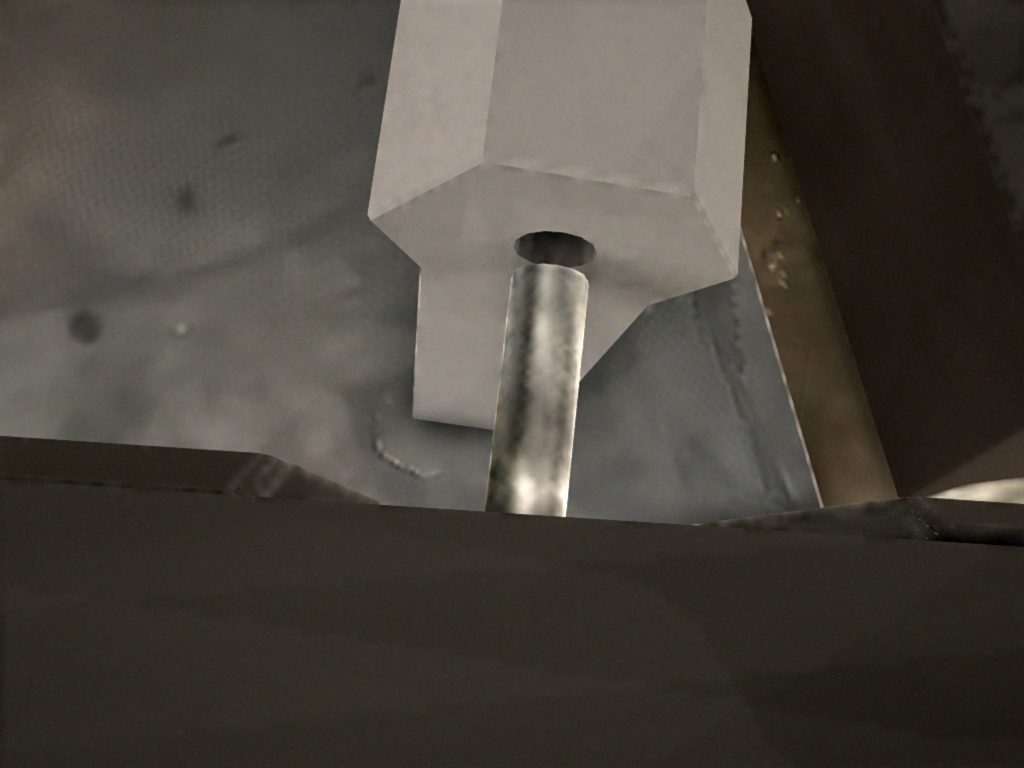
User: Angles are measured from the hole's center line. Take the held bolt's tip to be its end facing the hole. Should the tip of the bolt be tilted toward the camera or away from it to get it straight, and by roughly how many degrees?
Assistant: Away from the camera, 3°
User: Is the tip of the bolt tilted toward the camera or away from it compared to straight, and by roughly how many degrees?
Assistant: Toward the camera, 3°
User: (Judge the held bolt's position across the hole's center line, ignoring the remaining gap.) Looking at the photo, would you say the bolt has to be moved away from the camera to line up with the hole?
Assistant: No
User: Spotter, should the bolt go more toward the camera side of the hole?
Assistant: Yes
